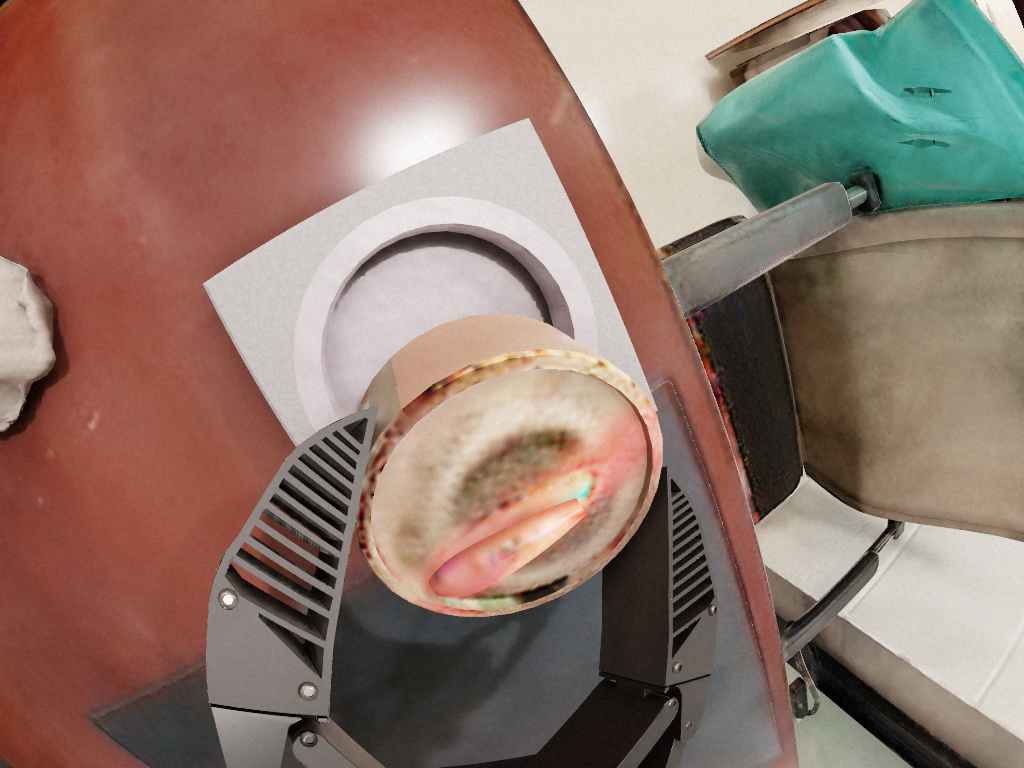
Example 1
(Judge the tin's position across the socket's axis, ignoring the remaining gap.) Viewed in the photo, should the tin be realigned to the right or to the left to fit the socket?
Left
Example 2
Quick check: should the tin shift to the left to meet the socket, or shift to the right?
It should shift to the left.
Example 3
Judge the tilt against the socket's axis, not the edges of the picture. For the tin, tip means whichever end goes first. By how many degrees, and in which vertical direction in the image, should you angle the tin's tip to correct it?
12° down
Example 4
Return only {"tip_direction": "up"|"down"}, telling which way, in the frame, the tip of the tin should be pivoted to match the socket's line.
{"tip_direction": "down"}
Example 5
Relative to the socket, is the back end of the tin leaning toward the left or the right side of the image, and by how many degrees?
Toward the right side, 3 degrees
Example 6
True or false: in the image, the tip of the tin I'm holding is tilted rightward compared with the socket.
False
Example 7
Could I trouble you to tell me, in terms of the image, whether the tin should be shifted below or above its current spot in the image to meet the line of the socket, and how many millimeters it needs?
Above, 24.2 mm
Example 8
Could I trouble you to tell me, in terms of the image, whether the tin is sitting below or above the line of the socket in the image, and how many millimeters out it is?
Below, 24.2 mm
